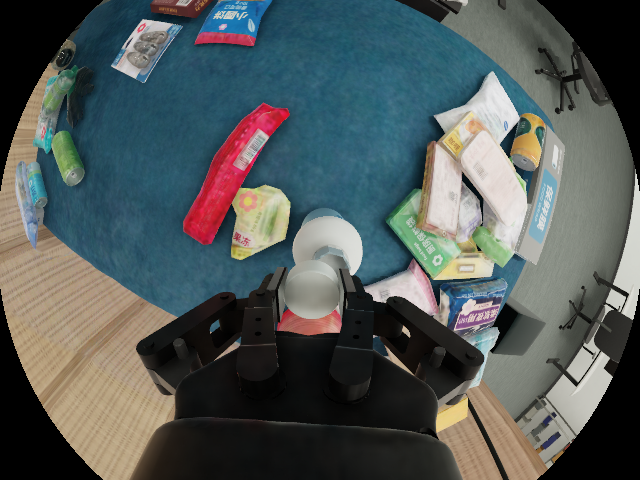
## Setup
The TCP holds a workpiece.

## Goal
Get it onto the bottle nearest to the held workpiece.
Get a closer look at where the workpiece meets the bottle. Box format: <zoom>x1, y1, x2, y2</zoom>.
<zoom>240, 220, 360, 340</zoom>
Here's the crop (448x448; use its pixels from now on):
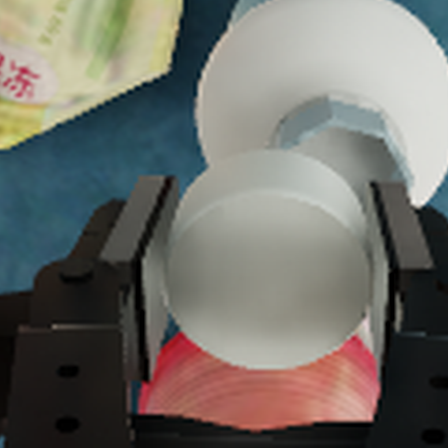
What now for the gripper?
Move the workpiece 14.4 mm right and 1.2 mm to the near side. Then push it straight on.
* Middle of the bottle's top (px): [340, 188]
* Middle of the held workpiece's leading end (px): [269, 240]
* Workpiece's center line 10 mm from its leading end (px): [268, 267]
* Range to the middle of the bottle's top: 17.1 cm
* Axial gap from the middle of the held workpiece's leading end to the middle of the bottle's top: 19.0 mm
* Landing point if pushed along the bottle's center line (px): [270, 199]
